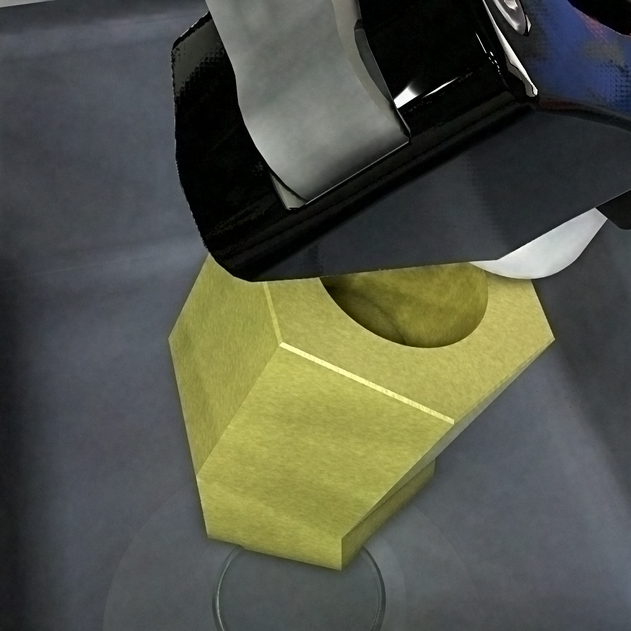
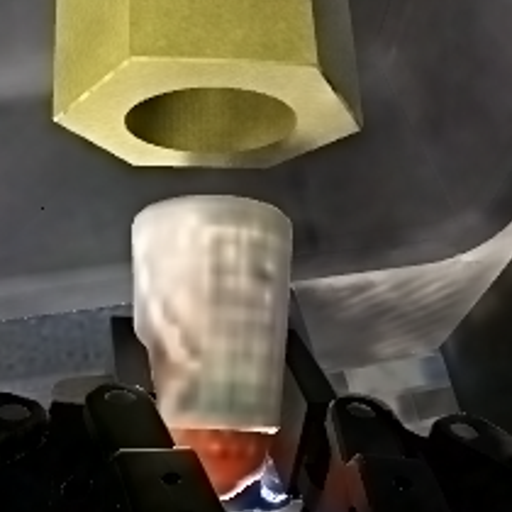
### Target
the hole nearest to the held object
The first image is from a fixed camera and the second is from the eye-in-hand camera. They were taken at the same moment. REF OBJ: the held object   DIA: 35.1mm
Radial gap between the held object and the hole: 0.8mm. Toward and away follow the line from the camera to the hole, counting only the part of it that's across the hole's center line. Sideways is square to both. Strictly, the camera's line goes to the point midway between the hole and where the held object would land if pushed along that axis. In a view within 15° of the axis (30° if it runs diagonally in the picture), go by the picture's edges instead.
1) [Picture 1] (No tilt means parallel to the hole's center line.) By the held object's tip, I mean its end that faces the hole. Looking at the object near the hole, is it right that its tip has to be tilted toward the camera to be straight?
Yes
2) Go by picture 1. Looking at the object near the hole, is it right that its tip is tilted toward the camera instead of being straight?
No
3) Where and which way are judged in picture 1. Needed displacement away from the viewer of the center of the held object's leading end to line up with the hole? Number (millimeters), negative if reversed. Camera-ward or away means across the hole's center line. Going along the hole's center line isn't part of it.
-8.6
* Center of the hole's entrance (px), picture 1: (401, 264)
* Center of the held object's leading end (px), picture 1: (493, 204)
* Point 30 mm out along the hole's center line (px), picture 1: (476, 161)
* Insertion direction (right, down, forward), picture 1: [-0.36, 0.54, 0.76]
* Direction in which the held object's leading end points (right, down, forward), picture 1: [-0.31, 0.52, 0.79]
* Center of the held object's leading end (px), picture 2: (212, 218)
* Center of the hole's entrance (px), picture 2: (210, 123)
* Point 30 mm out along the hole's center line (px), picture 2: (213, 262)
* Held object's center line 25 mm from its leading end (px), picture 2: (210, 331)
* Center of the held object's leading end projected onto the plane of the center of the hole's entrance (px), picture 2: (210, 141)
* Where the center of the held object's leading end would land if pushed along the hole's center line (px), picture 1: (449, 261)
